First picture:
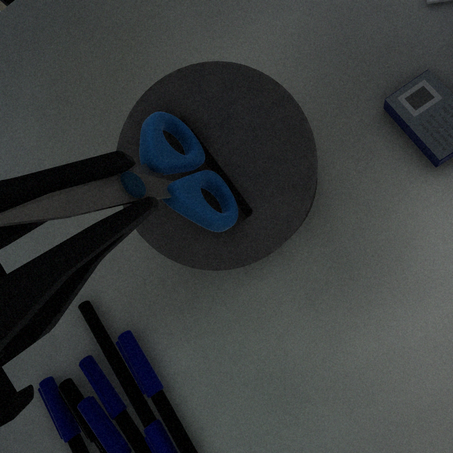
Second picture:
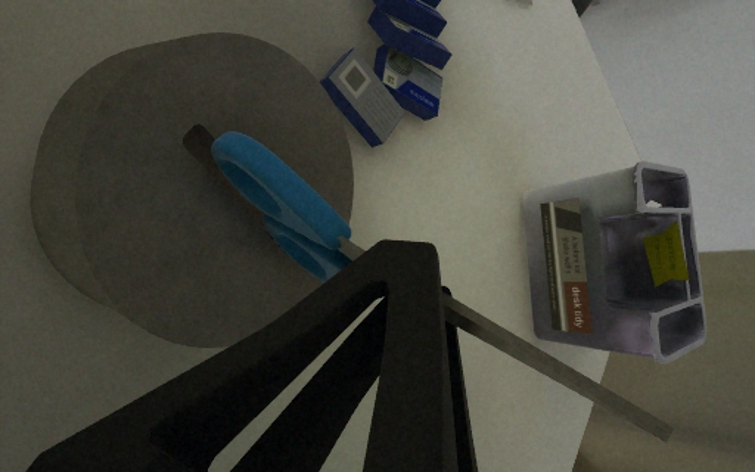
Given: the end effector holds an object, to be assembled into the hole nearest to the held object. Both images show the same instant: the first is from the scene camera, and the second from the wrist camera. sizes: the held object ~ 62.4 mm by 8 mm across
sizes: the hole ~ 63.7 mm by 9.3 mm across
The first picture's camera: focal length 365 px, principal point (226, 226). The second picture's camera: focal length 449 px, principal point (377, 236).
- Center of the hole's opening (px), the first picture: (211, 169)
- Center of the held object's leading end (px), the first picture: (209, 168)
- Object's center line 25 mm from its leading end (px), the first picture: (189, 172)
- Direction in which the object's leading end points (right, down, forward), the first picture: [0.32, -0.23, 0.92]
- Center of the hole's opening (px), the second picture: (251, 199)
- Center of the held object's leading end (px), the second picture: (255, 199)
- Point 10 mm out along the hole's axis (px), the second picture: (268, 202)
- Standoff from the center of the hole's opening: 3.1 mm
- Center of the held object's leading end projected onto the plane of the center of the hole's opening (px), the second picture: (250, 198)
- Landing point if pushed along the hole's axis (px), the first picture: (210, 168)
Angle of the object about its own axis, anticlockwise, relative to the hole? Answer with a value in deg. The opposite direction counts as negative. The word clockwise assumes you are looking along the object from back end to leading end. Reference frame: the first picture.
-4
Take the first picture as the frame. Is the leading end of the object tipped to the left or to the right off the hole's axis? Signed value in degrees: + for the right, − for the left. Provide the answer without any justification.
8
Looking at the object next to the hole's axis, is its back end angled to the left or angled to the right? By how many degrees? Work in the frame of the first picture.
Left, 8°
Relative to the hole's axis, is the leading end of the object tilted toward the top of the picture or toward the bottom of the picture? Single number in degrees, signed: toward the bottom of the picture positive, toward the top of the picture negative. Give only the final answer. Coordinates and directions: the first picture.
-8
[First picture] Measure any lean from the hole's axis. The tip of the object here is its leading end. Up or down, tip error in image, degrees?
Up 8°
